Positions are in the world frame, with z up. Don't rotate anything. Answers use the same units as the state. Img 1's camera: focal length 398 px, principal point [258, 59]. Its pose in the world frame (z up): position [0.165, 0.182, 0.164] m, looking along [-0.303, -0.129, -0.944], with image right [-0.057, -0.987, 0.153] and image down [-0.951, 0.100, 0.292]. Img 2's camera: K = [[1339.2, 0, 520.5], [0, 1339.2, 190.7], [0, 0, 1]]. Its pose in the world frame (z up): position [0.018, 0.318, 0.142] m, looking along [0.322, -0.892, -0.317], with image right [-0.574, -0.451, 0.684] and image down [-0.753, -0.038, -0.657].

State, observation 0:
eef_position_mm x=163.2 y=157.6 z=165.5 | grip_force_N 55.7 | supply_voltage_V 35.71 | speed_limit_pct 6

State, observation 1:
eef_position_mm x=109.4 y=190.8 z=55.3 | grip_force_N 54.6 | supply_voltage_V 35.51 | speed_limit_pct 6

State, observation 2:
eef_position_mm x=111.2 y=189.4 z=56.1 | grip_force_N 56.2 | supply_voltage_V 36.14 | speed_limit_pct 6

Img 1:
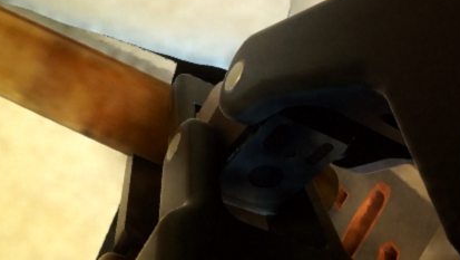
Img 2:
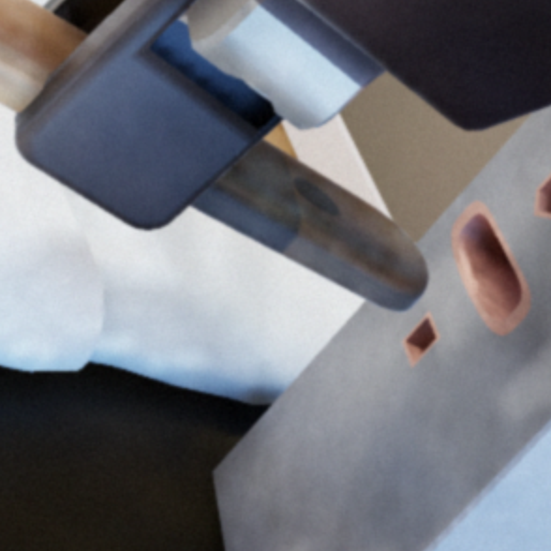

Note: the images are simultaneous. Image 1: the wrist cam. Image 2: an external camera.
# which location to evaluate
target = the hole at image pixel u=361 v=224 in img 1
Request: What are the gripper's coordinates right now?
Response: x=111.2 y=189.4 z=56.1

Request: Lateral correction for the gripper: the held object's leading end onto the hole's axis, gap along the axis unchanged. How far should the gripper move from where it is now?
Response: x=0.9 y=-0.6 z=7.1

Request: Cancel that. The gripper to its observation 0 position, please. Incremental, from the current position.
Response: x=52.0 y=-31.8 z=109.4
